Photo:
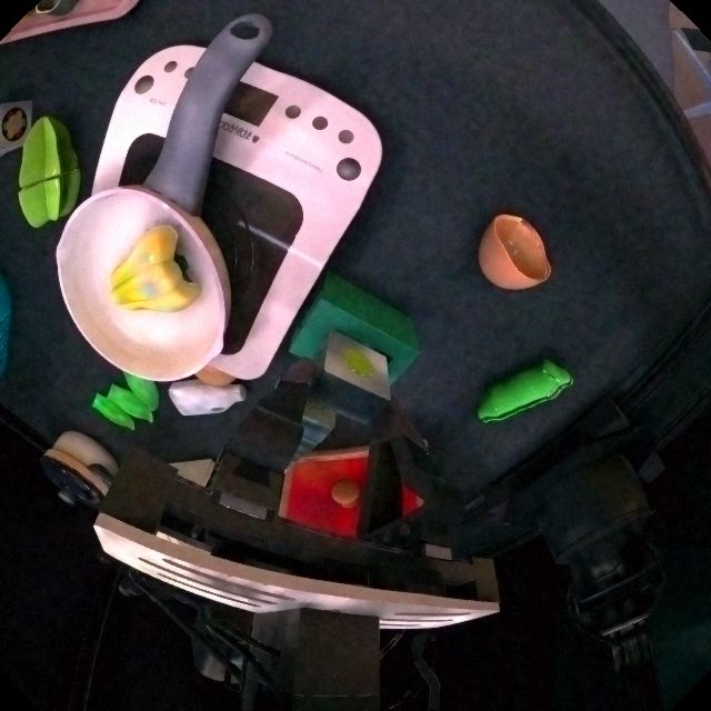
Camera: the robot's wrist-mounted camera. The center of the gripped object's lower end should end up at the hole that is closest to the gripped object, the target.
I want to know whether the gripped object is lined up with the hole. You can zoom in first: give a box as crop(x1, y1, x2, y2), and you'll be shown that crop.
crop(240, 270, 410, 440)
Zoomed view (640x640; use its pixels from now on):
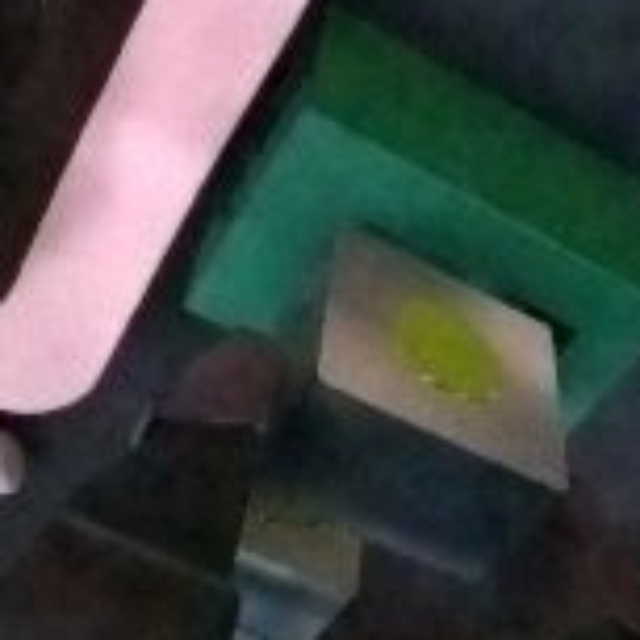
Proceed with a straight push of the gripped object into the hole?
No. Shift the gripped object 4 mm right and 3 mm away from the camera. Then push it straight in.
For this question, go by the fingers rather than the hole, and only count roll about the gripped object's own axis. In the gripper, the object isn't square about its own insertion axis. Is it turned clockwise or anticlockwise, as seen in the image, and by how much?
anticlockwise, 2°
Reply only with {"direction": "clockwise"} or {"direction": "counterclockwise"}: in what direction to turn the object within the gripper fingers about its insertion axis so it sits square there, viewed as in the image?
{"direction": "clockwise"}
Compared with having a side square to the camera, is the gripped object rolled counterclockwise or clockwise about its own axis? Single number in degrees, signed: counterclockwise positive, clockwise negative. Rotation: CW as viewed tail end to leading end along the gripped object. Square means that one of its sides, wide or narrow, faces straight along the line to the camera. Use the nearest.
-29
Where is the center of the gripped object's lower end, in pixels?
(412, 323)
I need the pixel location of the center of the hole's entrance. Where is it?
(437, 327)
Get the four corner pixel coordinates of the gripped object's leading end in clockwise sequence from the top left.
(338, 219), (551, 327), (477, 416), (273, 320)
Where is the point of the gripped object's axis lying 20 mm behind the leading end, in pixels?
(408, 407)
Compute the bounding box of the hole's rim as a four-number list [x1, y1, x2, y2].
[293, 218, 580, 425]
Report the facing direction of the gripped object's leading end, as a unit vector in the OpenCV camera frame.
[0.01, -0.59, 0.81]
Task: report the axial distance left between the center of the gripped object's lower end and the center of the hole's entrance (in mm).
3
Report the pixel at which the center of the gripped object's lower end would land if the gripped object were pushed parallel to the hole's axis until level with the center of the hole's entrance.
(412, 313)
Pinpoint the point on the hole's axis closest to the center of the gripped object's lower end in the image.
(436, 338)
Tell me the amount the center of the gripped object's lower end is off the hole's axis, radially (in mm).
5
